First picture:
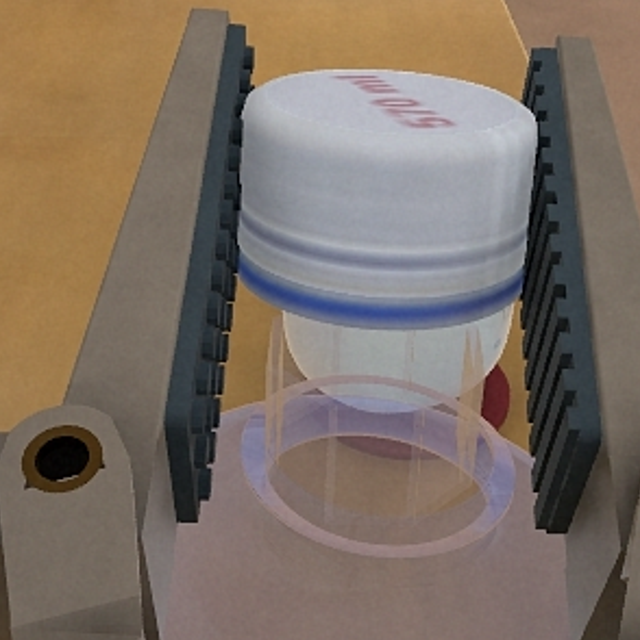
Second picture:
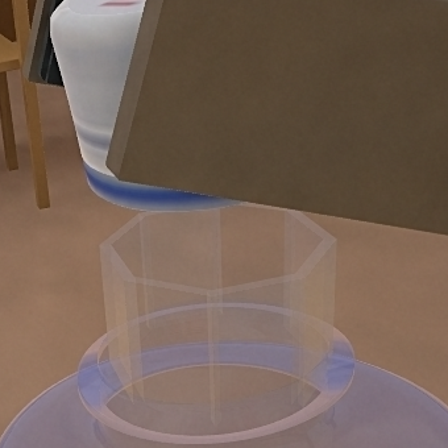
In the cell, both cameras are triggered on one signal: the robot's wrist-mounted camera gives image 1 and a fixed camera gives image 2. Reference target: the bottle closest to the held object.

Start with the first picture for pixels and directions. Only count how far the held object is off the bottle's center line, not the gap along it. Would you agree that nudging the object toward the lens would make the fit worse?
Yes

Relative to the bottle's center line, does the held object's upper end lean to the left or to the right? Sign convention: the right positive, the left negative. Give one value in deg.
0

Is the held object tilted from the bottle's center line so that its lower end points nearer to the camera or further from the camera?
nearer
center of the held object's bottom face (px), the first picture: (381,271)
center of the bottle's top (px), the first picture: (375,345)
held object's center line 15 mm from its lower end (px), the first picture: (389,149)
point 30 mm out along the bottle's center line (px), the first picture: (389,127)
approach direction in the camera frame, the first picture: [-0.09, 0.87, 0.49]
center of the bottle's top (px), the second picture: (214,242)
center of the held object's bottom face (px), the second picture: (227,145)
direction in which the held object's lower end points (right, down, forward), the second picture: [0.29, 0.85, 0.44]
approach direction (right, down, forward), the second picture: [0.14, 0.89, 0.44]
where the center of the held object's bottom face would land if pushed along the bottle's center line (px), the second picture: (229,239)
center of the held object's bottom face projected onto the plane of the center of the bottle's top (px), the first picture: (375,355)

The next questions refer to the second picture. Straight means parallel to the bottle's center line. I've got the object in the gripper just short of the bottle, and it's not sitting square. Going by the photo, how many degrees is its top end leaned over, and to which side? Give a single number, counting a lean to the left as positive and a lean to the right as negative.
9°

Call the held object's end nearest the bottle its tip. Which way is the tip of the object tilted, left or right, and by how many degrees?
Right, 9 degrees
